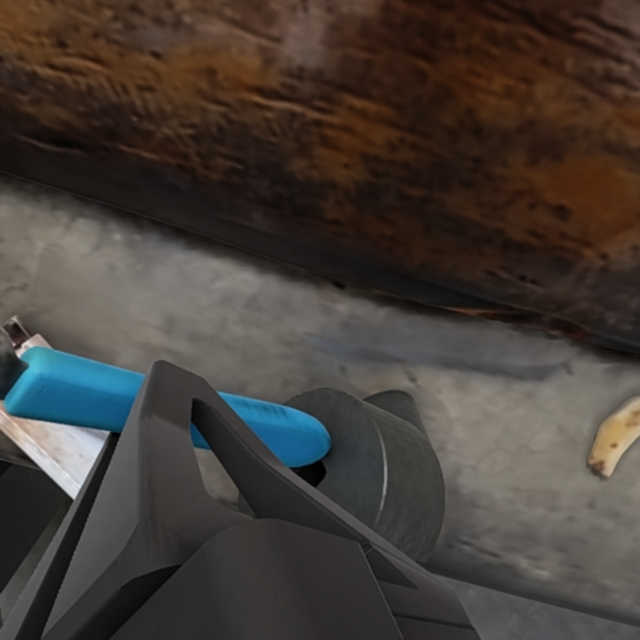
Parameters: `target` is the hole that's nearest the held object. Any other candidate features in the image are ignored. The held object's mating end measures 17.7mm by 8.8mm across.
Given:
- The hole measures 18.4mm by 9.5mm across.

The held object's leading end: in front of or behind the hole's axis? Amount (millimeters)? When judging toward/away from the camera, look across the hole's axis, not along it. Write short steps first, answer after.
Leading end at (320, 445), hole at (304, 482)
Gap along the axis ≈ 1.2 mm
Pushed straight in, it lands at (323, 446)
Its miss has a component of 7.6 px toward the viewer
Scale that way ≈ 2.25 px/mm
Offset = 7.6 / 2.25 = 3.4 mm
Final answer: in front, 3.4 mm

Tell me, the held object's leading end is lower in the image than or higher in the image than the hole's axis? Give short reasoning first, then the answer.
Leading end at (320, 445), hole at (304, 482)
Gap along the axis ≈ 1.2 mm
Pushed straight in, it lands at (323, 446)
Its miss has a component of 39.5 px toward the top of the picture
Scale that way ≈ 3.18 px/mm
Offset = 39.5 / 3.18 = 12.4 mm
Final answer: higher

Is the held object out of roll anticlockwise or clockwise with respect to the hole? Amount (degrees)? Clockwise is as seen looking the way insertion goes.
clockwise, 4°

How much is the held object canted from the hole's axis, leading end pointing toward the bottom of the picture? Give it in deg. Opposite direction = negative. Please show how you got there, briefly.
Leading end at (320, 445)
50 mm back along its center line: (207, 421)
If it were straight, that would be at (198, 402)
The difference has a component of 16.2 px toward the bottom of the picture
At about 3.92 px/mm, that's 16.2 / 3.92 = 4.1 mm
Its back end leans asin(4.1 / 50) = 5° that way, so its leading end points toward the top of the picture
Final answer: -5

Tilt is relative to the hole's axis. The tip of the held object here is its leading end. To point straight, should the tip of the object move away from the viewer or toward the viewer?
toward

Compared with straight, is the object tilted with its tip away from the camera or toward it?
It's tilted with its tip away from the camera.
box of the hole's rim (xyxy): [283, 454, 325, 510]
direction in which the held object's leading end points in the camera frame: [0.58, 0.29, 0.76]
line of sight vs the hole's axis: 44°
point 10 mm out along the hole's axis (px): (283, 476)
